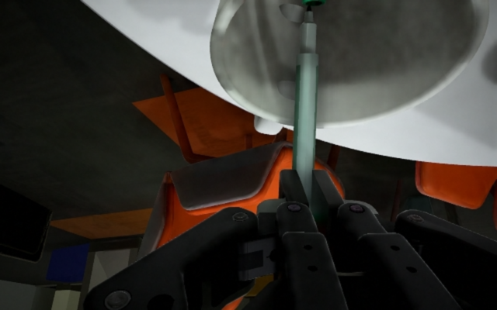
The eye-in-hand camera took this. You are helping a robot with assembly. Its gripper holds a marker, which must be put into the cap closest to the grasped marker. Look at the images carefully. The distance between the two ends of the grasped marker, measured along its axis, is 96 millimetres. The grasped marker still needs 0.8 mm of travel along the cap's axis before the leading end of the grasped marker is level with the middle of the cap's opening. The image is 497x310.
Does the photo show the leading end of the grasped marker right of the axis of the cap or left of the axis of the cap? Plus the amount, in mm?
left, 2.0 mm
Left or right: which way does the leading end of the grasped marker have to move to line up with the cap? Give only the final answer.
right
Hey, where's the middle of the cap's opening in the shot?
(313, 3)
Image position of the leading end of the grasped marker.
(309, 5)
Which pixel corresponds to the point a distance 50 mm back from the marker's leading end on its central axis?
(305, 119)
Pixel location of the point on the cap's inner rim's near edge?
(313, 0)
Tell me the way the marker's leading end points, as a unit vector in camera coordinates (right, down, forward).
[0.02, -0.99, -0.10]
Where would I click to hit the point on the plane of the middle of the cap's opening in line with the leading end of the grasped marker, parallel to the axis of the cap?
(309, 3)
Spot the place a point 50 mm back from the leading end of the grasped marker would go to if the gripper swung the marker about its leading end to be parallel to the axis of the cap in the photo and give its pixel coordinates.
(306, 119)
